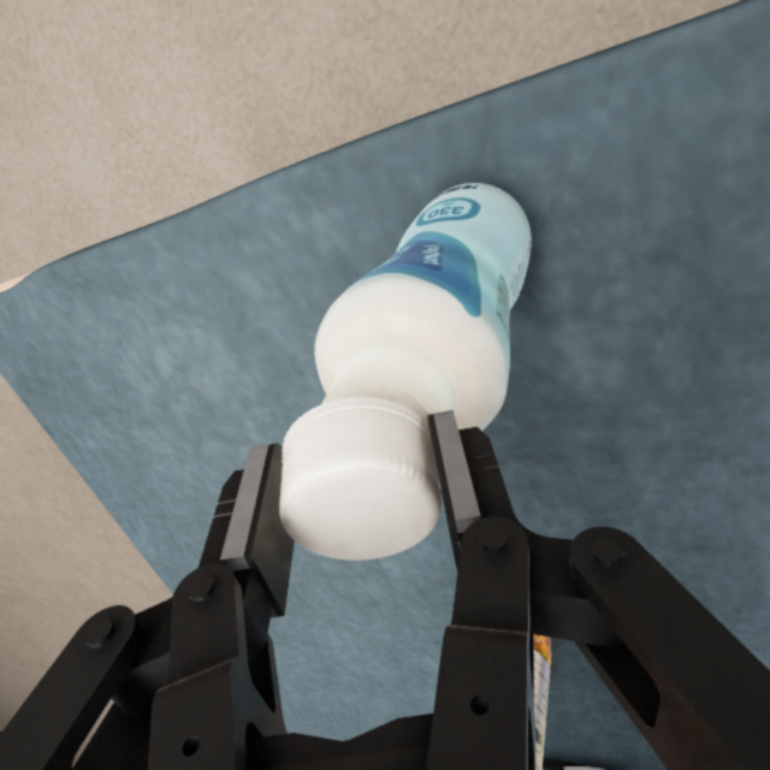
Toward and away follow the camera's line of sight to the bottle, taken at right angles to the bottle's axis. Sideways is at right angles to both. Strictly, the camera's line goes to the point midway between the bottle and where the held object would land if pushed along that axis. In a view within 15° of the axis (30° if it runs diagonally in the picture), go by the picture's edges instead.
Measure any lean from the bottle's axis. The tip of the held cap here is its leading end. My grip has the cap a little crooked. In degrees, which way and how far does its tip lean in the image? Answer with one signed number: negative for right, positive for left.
22°
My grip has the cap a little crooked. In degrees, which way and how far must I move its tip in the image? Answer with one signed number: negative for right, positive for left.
-22°
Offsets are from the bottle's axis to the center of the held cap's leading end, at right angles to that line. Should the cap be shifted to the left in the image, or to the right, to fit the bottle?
It should be shifted to the right.
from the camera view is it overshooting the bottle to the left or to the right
to the left
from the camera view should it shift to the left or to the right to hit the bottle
to the right
